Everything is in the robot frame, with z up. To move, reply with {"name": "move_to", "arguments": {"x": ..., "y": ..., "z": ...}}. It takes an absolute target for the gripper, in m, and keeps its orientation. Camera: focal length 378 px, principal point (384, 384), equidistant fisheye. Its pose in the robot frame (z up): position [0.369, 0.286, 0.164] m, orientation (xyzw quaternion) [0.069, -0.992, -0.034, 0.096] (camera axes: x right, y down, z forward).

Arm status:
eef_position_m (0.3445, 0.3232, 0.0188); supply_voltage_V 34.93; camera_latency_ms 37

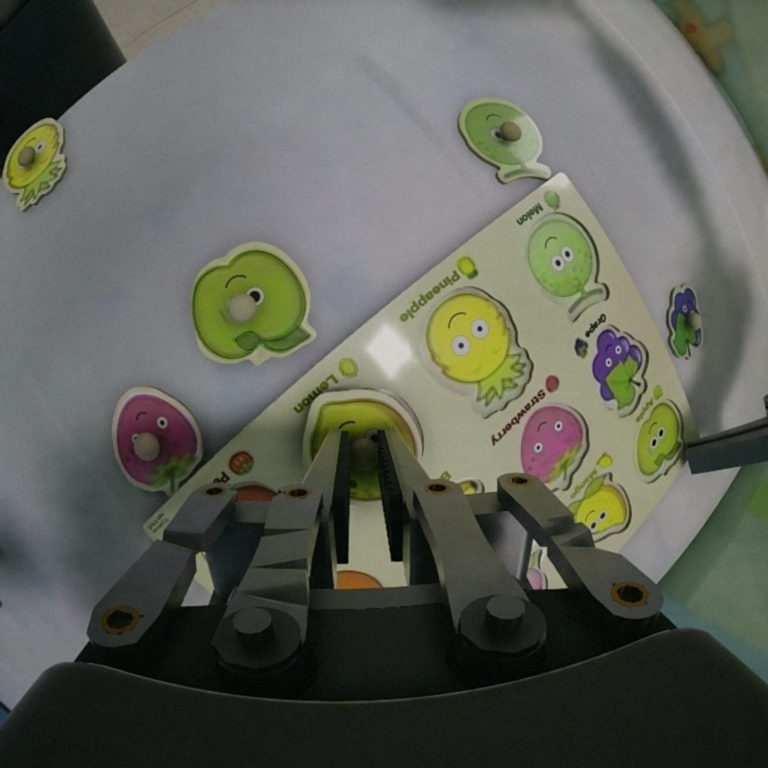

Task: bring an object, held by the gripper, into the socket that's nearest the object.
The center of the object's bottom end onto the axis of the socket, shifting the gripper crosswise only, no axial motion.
{"name": "move_to", "arguments": {"x": 0.3390, "y": 0.3245, "z": 0.0188}}
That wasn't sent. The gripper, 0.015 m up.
{"name": "move_to", "arguments": {"x": 0.3445, "y": 0.3232, "z": 0.0338}}
